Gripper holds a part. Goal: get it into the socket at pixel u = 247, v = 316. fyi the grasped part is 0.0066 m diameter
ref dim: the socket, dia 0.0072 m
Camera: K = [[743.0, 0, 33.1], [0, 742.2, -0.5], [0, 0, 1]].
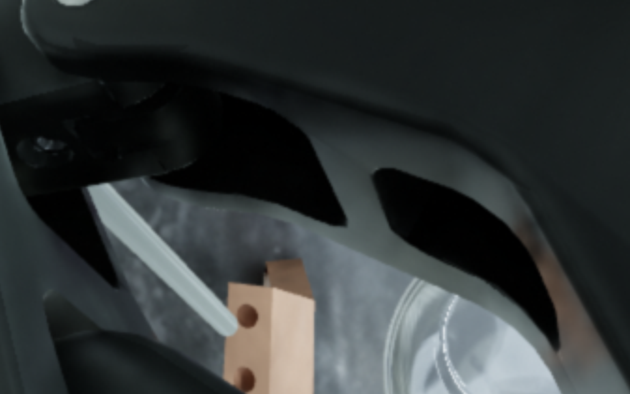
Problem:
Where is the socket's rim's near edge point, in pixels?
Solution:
(257, 318)
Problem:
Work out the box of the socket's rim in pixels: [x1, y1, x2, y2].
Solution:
[236, 304, 257, 328]
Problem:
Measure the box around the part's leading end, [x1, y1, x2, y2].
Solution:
[215, 312, 237, 336]
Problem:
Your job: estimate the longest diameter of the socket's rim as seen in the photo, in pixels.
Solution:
24 px
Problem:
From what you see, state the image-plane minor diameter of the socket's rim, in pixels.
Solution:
21 px
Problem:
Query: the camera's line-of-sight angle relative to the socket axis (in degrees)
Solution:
24°
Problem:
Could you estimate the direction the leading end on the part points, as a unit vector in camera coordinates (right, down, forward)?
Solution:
[0.46, 0.58, 0.68]
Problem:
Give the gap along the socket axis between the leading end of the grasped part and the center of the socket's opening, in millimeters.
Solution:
27.2 mm
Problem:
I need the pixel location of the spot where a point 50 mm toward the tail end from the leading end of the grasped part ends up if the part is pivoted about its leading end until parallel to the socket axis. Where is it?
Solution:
(136, 305)
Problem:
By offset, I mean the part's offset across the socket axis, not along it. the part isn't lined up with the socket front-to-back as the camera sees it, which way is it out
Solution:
forward, toward the camera
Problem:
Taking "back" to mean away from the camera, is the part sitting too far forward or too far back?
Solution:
too far forward
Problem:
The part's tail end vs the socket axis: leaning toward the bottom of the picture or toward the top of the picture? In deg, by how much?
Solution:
Up, 12°
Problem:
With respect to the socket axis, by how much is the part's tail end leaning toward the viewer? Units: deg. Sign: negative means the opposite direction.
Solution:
8
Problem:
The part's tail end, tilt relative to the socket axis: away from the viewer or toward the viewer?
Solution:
Toward
